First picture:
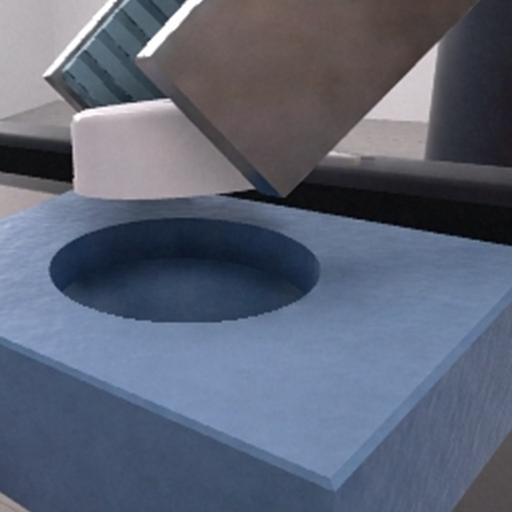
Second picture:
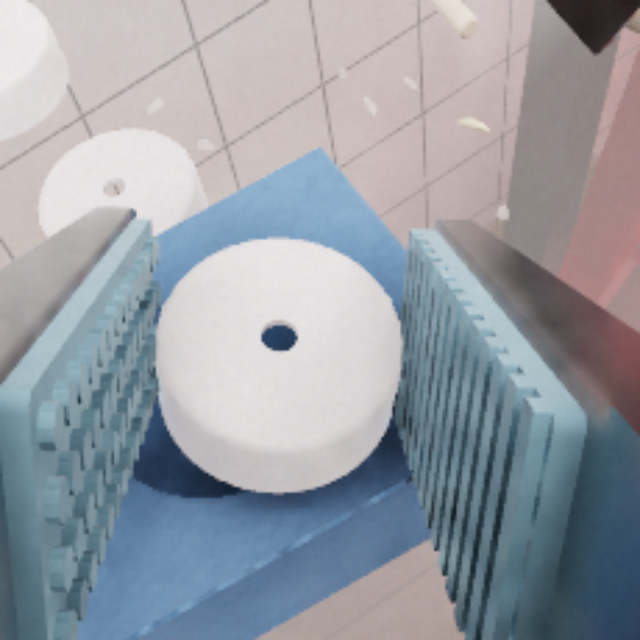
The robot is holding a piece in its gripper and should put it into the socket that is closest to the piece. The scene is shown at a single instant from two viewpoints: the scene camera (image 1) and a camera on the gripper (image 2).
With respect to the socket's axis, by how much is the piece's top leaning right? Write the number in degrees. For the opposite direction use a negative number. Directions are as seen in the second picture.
9

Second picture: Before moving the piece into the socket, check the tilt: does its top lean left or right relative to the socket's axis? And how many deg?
9° right

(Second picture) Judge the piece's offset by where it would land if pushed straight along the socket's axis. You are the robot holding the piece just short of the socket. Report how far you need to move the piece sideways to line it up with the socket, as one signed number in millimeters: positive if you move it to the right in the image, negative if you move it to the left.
-8.0 mm

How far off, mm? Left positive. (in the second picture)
-8.0 mm

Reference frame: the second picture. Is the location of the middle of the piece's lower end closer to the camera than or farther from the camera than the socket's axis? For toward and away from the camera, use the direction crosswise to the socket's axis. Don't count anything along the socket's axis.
closer

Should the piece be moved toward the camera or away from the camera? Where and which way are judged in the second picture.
away from the camera

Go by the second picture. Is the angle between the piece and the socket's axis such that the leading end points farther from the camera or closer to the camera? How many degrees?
5° farther

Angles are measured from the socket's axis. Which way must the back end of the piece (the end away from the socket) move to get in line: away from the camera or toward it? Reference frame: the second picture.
Away from the camera

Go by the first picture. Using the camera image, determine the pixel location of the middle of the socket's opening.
[177, 262]

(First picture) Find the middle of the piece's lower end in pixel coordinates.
[180, 181]

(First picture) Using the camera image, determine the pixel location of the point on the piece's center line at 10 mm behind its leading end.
[176, 111]

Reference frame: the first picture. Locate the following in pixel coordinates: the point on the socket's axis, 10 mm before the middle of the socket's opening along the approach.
[177, 192]

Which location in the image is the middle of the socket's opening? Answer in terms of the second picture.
[213, 385]

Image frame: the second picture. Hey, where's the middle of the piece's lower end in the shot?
[276, 384]

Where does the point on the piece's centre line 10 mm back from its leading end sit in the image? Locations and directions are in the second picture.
[279, 342]

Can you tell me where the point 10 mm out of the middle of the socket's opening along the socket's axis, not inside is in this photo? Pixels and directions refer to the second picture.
[197, 345]

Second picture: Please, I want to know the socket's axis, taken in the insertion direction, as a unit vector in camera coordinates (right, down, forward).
[0.17, 0.41, 0.90]

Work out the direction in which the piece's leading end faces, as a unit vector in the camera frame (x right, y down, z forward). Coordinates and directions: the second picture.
[0.00, 0.38, 0.93]

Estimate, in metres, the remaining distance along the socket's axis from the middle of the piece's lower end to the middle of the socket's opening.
0.0079 m

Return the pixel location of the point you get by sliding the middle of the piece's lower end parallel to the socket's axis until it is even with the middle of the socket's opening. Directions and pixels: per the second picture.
[285, 414]

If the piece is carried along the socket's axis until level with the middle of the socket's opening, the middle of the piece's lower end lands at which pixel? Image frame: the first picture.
[180, 231]

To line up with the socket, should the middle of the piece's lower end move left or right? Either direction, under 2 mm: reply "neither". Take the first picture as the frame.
neither

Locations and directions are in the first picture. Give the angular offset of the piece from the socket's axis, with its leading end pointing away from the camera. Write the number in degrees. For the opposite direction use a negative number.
-10

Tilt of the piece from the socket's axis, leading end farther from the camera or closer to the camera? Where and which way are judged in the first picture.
closer
